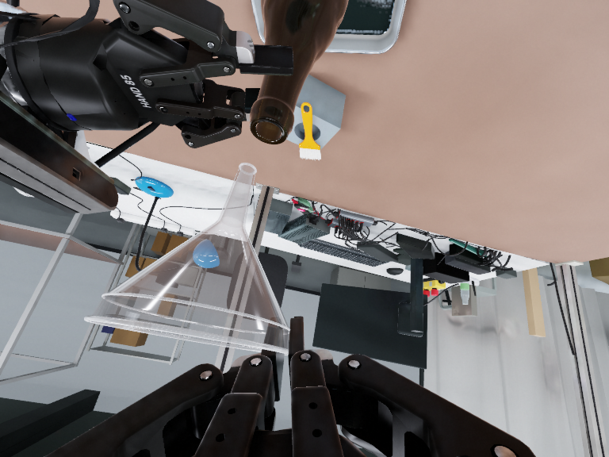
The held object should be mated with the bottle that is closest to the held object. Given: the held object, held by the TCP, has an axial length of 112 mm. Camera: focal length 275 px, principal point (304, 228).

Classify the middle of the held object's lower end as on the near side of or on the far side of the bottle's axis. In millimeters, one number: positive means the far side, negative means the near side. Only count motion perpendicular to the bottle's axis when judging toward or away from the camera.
0
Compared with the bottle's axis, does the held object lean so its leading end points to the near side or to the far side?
Far side
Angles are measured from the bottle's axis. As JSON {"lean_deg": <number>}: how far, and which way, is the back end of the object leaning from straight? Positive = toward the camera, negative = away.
{"lean_deg": 5}
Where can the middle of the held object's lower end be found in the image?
(248, 168)
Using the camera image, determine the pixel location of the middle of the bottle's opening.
(268, 132)
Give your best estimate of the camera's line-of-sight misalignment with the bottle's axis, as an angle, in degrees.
52
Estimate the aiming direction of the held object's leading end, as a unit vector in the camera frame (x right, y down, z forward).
[0.15, -0.89, 0.44]
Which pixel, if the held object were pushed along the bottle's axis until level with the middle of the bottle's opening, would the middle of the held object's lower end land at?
(259, 128)
